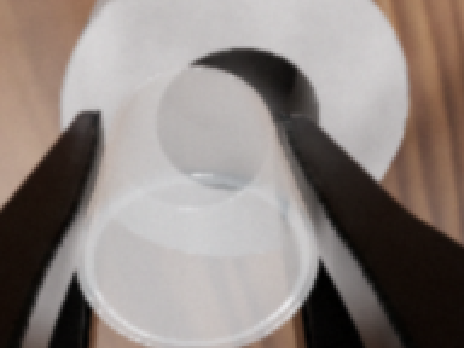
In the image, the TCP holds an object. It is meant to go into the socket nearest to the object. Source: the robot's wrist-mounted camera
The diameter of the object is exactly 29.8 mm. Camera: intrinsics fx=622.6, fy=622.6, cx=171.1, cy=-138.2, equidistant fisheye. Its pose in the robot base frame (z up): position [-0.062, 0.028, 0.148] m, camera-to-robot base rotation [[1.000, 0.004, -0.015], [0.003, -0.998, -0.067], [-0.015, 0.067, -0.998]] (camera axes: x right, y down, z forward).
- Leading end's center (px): (192, 141)
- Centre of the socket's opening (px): (238, 123)
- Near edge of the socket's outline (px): (231, 48)
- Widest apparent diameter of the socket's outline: 164 px
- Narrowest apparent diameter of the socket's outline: 140 px
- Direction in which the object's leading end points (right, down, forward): [0.02, 0.03, 1.00]
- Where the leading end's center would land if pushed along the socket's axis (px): (192, 131)

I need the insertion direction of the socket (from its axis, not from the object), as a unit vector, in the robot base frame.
[0.00, 0.00, -1.00]

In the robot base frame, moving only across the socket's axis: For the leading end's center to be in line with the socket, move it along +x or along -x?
+x

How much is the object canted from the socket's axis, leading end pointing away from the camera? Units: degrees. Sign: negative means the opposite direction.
5.5

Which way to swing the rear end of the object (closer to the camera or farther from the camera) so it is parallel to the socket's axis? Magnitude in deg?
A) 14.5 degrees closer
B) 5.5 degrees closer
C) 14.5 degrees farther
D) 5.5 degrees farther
D

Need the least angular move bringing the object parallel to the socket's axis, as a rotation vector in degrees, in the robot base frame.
[6, 0, 0]

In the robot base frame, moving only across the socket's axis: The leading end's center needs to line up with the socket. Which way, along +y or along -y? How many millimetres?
+y, 1.8 mm

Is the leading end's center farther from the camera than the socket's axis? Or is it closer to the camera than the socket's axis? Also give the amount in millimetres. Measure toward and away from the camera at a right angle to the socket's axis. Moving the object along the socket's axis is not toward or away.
Farther, 0.8 mm

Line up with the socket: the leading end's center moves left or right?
Right

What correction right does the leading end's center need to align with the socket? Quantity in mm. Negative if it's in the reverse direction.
8.8
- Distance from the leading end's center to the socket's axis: 8.8 mm
